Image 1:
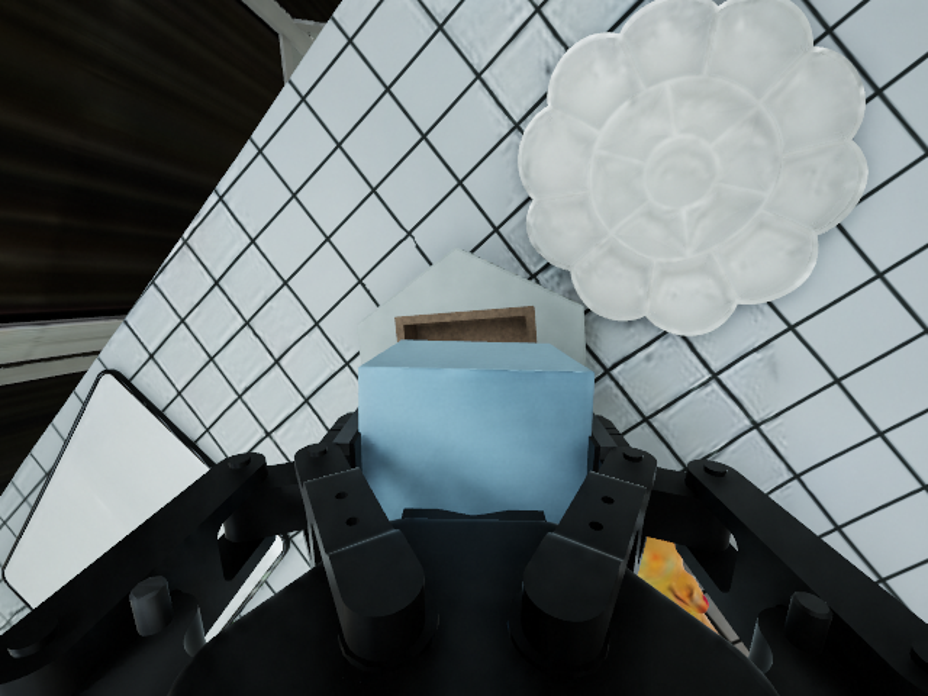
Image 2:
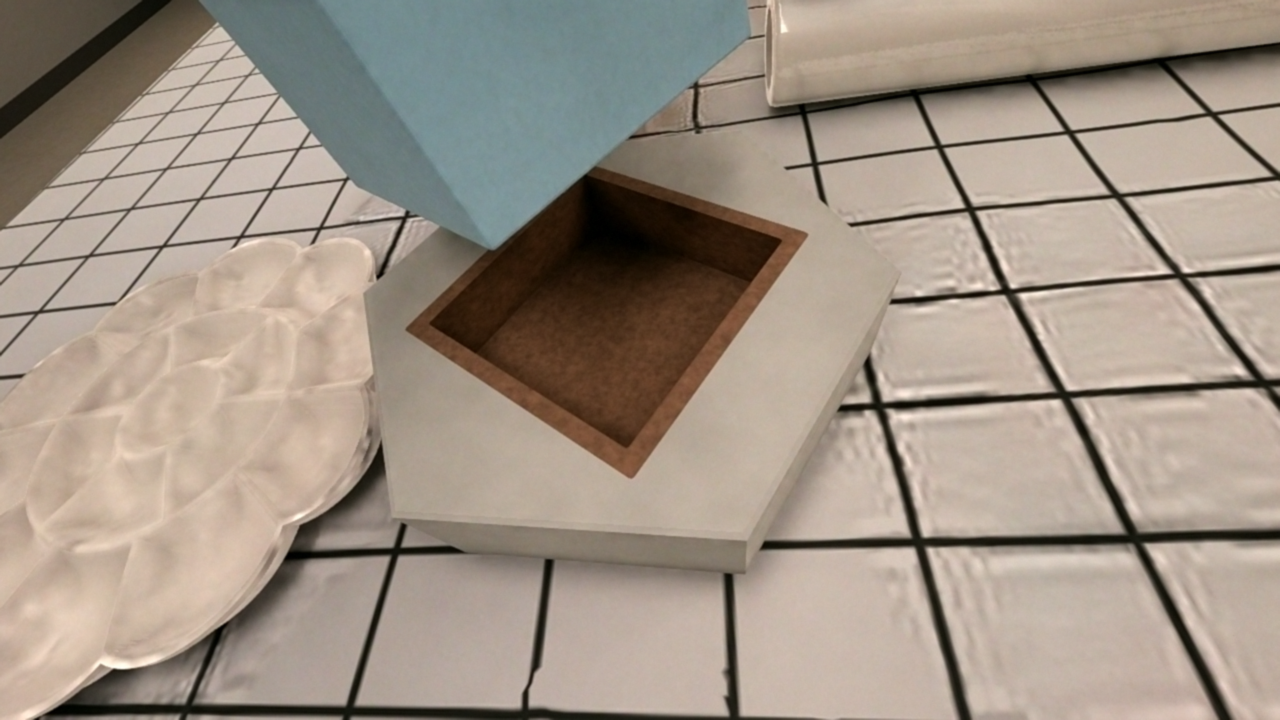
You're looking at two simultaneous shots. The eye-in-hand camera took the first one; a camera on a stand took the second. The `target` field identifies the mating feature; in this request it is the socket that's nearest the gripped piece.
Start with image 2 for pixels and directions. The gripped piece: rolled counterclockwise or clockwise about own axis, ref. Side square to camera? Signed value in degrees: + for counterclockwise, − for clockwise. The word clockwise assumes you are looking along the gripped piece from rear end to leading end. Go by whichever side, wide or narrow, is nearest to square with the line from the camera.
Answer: 27
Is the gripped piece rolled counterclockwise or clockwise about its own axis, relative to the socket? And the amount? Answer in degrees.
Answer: Clockwise, 6°
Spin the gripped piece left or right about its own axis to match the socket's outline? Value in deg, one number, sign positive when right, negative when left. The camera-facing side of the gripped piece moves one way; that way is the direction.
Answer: 6
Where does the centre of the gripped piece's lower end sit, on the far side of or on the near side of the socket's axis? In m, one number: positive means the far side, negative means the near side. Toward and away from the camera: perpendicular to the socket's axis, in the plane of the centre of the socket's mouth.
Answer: 0.0137
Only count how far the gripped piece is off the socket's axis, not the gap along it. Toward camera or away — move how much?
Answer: 13.7 mm toward the camera.
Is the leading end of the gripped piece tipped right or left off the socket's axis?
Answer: Right
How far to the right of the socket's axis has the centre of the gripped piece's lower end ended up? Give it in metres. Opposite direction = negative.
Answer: -0.0023
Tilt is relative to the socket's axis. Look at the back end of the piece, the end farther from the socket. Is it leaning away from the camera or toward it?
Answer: Away
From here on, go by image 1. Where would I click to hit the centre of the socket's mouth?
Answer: (467, 382)
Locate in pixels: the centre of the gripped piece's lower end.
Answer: (473, 413)
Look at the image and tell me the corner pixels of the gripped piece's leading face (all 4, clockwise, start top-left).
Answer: (400, 339), (551, 343), (543, 484), (400, 480)
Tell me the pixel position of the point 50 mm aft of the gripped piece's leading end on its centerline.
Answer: (473, 454)
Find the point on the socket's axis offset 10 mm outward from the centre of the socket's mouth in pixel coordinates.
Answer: (463, 386)
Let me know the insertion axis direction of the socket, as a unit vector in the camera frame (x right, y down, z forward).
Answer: [0.23, -0.15, 0.96]
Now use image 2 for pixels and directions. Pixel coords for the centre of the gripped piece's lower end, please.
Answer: (534, 121)
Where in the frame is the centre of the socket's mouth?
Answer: (601, 282)
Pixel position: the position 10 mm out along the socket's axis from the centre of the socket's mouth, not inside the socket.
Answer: (592, 257)
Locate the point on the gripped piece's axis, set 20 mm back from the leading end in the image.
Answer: (485, 24)
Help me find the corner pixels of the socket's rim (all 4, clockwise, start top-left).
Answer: (427, 323), (584, 173), (783, 239), (628, 449)
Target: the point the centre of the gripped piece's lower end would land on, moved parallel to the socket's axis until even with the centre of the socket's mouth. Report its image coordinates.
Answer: (583, 254)
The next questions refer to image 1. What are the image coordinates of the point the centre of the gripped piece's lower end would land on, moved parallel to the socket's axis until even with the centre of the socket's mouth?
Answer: (488, 391)
